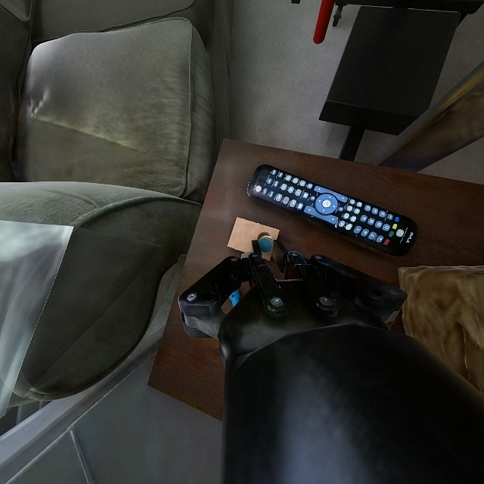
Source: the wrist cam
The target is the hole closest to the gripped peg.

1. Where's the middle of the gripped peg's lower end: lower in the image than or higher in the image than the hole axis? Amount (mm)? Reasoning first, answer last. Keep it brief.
Leading end at [266, 242], hole at [264, 238]
Gap along the axis ≈ 6.9 mm
Pushed straight in, it lands at [265, 243]
Its miss has a component of 4.4 px toward the bottom of the picture
Scale that way ≈ 0.77 px/mm
Offset = 4.4 / 0.77 = 5.7 mm
=> 5.7 mm lower
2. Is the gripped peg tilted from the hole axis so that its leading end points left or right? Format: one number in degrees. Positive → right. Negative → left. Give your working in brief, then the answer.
Leading end at [266, 242]
10 mm back along its center line: [265, 243]
If it were straight, that would be at [266, 242]
The difference has a component of 0.7 px left
At about 0.86 px/mm, that's 0.7 / 0.86 = 0.8 mm
Its tail end leans asin(0.8 / 10) = 5° that way, so its leading end points right
=> 5
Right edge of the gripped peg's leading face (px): [273, 242]
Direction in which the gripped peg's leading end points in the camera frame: [0.21, -0.12, 0.97]
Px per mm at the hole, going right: 0.8
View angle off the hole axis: 7°
